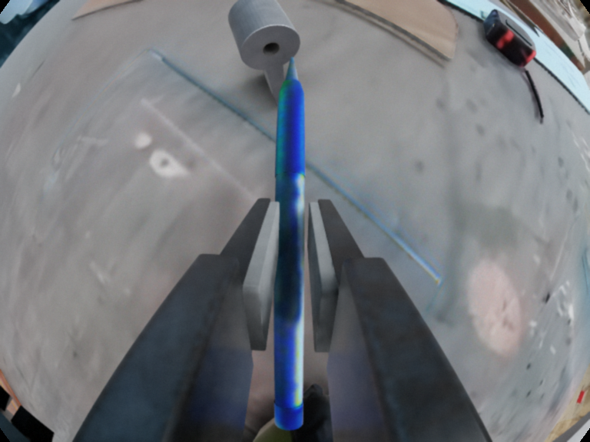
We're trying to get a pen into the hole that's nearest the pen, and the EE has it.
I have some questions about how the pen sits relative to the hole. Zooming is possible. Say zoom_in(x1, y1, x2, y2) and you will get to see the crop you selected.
zoom_in(240, 10, 340, 110)
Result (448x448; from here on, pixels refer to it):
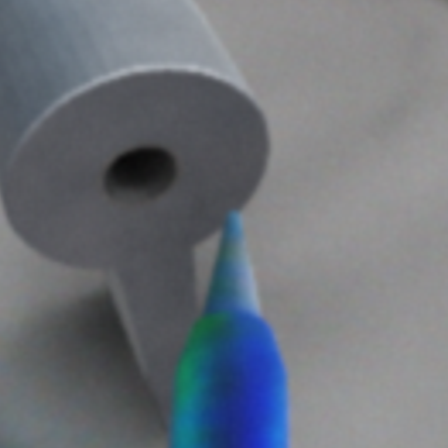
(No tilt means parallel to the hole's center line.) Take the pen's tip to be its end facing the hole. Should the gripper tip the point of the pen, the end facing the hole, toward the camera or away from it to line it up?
Toward the camera
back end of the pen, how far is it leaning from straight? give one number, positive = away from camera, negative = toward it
-5°
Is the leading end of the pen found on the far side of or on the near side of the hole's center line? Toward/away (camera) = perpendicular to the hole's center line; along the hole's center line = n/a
Far side
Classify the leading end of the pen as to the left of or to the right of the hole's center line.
Right
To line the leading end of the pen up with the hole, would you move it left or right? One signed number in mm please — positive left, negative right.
7.2
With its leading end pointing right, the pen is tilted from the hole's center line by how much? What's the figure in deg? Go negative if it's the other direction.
18
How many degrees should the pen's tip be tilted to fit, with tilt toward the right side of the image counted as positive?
-18°
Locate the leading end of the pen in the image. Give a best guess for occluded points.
[233, 216]
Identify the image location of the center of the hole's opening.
[140, 175]
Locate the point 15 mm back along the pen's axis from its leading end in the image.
[231, 313]
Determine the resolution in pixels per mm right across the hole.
9.1
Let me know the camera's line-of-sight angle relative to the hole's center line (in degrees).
43
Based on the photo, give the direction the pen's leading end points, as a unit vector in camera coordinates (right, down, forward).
[0.01, -0.99, 0.15]
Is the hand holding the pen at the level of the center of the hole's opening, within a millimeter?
No
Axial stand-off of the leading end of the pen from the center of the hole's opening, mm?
8.3 mm
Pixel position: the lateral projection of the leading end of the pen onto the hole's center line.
[161, 221]
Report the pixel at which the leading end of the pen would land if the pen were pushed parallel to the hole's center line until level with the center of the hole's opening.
[209, 171]
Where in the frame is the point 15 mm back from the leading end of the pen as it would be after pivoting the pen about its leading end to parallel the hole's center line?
[279, 308]
